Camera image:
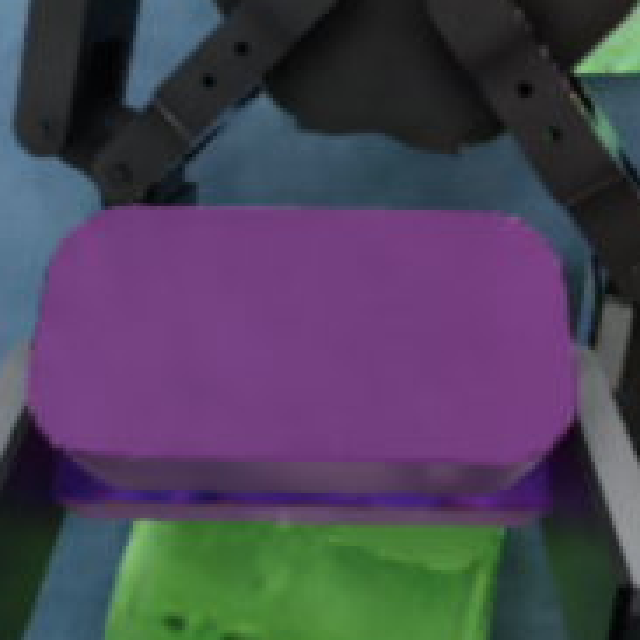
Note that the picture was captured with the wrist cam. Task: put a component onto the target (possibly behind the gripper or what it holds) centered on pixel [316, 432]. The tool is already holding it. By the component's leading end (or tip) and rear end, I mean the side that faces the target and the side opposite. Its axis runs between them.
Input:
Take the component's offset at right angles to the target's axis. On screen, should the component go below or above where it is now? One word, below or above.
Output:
below
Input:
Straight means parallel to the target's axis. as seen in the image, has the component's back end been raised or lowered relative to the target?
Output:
it's been raised.
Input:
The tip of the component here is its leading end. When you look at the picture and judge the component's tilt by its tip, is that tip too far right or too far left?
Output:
The tip is too far left.
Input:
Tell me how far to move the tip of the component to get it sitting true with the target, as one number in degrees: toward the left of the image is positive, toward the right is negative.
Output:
-7°
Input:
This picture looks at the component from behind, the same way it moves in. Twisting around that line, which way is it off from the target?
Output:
Counterclockwise.
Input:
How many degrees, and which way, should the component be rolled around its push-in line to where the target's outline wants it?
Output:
14° clockwise.
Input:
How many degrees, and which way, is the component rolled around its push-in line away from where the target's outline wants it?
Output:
14° counterclockwise.
